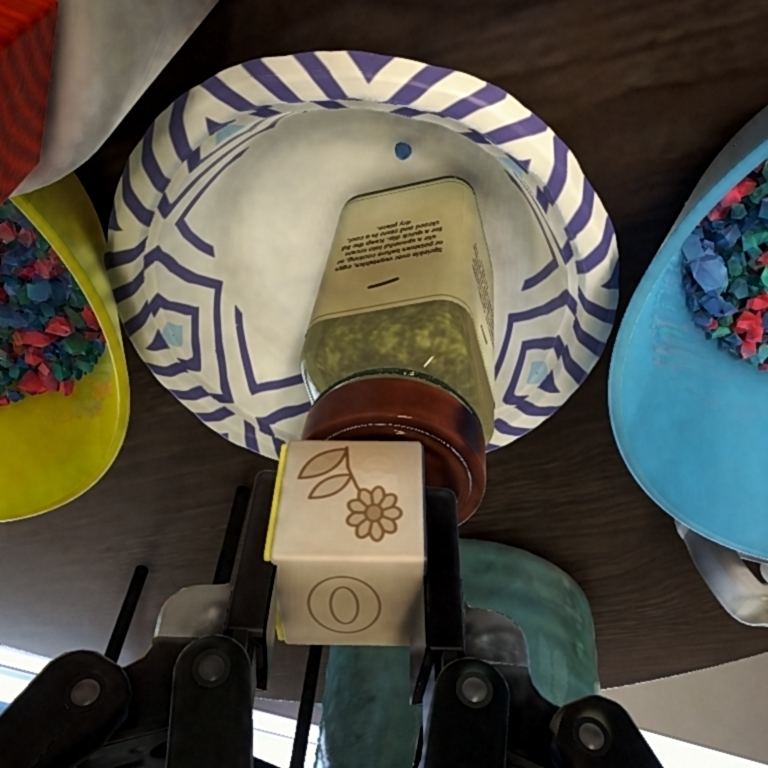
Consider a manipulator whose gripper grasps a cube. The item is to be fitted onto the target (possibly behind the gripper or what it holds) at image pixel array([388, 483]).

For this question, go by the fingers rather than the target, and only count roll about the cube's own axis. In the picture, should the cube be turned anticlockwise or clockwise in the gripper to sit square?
clockwise
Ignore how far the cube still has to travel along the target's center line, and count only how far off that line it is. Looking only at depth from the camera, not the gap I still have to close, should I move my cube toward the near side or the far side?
Toward the far side.
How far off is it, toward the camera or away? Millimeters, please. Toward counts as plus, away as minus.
+3 mm
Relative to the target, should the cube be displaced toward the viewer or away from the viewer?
Away from the viewer
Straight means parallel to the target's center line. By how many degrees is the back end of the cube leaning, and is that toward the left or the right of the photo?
4.1°, toward the right.
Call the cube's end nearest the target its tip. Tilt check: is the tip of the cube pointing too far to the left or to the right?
left
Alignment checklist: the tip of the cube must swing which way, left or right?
right
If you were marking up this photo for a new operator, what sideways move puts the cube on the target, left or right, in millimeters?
Right, 7 mm
